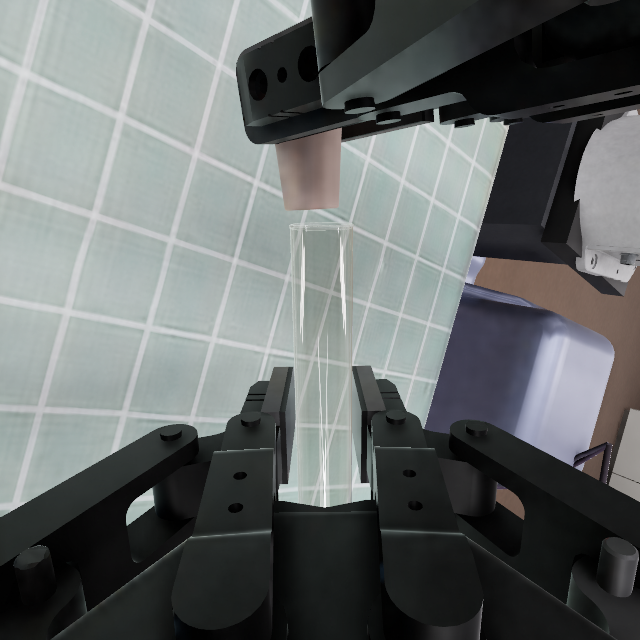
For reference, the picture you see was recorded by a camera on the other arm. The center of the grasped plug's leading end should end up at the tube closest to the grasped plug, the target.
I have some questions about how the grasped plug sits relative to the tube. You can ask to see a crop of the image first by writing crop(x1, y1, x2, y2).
crop(260, 100, 400, 240)
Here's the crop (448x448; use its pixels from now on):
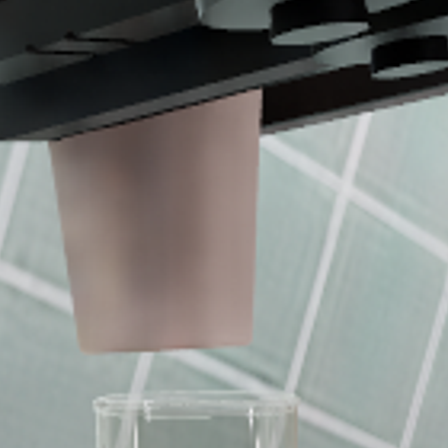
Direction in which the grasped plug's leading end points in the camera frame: [0.06, 0.97, 0.23]
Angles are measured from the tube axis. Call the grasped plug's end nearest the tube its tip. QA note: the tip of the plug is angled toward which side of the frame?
Right
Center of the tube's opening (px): (196, 397)
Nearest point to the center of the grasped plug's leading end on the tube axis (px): (196, 348)
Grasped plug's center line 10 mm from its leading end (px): (159, 232)
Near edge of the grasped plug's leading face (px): (165, 350)
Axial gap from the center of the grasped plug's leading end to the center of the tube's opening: 0.4 cm
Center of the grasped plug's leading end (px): (166, 350)
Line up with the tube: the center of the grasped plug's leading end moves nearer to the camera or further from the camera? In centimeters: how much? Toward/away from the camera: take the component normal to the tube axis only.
Unclear from this view: somewhere between 0.9 cm nearer and 1.5 cm further. I'd look again from closer, or from another side.
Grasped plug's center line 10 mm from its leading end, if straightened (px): (164, 232)
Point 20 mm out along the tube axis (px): (193, 172)
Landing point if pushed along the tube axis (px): (167, 401)
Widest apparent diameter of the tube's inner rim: 178 px
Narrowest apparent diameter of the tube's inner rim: 9 px
